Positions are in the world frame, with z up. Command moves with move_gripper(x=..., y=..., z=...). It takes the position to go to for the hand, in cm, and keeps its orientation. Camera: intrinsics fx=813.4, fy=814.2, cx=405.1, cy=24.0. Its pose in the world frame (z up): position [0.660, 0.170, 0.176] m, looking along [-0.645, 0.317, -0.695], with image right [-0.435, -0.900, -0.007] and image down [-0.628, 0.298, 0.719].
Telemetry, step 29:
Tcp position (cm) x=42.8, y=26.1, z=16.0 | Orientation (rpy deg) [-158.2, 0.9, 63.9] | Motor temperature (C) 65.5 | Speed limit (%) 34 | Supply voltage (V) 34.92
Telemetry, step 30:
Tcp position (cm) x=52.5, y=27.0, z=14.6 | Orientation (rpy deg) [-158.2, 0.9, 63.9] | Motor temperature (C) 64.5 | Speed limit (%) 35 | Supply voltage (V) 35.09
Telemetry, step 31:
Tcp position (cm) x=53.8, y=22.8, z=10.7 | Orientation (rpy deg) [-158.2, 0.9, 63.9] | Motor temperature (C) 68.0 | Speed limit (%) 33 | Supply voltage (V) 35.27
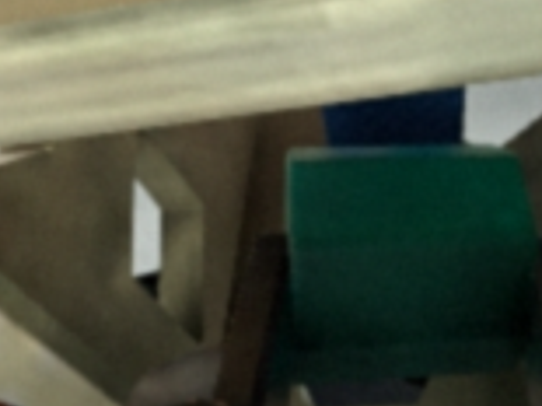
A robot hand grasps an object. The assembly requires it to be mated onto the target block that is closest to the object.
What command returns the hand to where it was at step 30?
move_gripper(x=52.5, y=27.0, z=14.6)

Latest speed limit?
33%

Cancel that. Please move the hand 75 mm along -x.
move_gripper(x=46.3, y=22.8, z=10.7)

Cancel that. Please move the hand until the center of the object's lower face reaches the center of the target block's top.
move_gripper(x=53.8, y=22.7, z=9.6)
